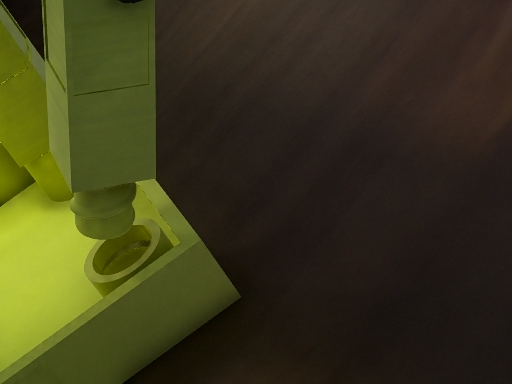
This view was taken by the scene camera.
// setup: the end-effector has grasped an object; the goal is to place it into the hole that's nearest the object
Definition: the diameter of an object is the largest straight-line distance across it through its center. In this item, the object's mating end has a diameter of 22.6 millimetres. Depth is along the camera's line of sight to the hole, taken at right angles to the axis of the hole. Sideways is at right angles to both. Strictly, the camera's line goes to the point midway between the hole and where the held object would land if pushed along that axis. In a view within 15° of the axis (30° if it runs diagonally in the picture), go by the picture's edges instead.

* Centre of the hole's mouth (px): (121, 249)
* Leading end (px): (104, 224)
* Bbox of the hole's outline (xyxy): [92, 224, 151, 275]
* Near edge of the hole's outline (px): (133, 264)
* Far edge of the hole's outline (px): (111, 235)
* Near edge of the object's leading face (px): (113, 239)
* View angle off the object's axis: 56°
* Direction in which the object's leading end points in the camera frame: [-0.03, 0.84, 0.54]
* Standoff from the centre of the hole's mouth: 12.5 mm
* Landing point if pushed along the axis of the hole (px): (122, 248)
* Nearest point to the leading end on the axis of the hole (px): (104, 225)
